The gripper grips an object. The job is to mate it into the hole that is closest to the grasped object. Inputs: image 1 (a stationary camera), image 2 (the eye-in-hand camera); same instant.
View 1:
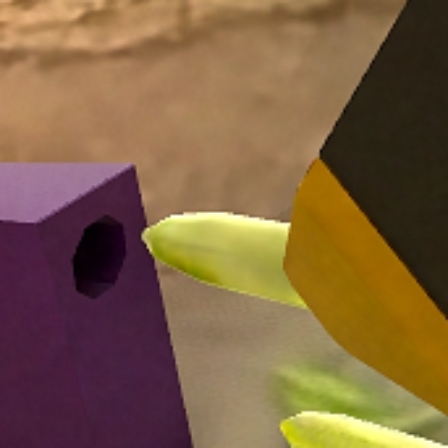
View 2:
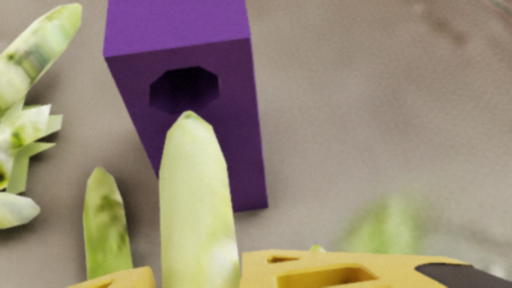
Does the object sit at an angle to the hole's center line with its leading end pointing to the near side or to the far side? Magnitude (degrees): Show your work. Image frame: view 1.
Leading end at x=144, y=234
20 mm back along its center line: x=242, y=254
If it were straight, that would be at x=240, y=242
The difference has a component of 3.8 px to the far side
At about 2.97 px/mm, that's 3.8 / 2.97 = 1.3 mm
Its rear end leans asin(1.3 / 20) = 4° that way, so its leading end points to the near side
Answer: Near side, 4 deg
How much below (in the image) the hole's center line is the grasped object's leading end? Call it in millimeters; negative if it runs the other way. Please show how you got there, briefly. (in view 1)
Leading end at x=144, y=234, hole at x=100, y=256
Gap along the axis ≈ 11.1 mm
Pushed straight in, it lands at x=99, y=230
Its miss has a component of 26.5 px toward the top of the picture
Scale that way ≈ 5.07 px/mm
Offset = 26.5 / 5.07 = 5.2 mm
Answer: -5.2
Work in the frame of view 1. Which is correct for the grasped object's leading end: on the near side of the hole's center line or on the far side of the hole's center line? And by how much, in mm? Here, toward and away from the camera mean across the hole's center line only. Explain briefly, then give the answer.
View 1: leading end at x=144, y=234, hole at x=100, y=256
View 2: leading end at x=187, y=113, hole at x=184, y=91
Let g be the gap along the axis, d the offset away from view 1's camera, and s the offset downward in view 1
s ≈ -5.2 mm
In view 1 it looks 7.7 mm out along the axis: 0.77 g + 0.64 d + 0.01 s = 7.7
In view 2 it looks 0.6 mm across the axis (right is positive): 0.95 d - 0.32 s = 0.6
Solving: g = 11.0 mm, d = -1.1 mm
Answer: Near side, 1.1 mm
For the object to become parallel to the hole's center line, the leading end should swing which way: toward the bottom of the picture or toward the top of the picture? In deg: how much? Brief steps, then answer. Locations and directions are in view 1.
Leading end at x=144, y=234
20 mm back along its center line: x=242, y=254
If it were straight, that would be at x=240, y=242
The difference has a component of 11.7 px toward the bottom of the picture
At about 5.92 px/mm, that's 11.7 / 5.92 = 2.0 mm
Its rear end leans asin(2.0 / 20) = 6° that way, so its leading end points toward the top of the picture
Answer: Down, 6 deg
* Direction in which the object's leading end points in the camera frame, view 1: [-0.76, -0.19, 0.62]
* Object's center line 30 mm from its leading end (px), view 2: x=198, y=254
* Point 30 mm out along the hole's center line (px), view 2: x=188, y=205
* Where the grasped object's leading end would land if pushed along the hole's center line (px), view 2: x=186, y=74
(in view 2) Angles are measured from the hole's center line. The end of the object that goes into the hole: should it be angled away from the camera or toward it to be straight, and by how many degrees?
Away from the camera, 7°
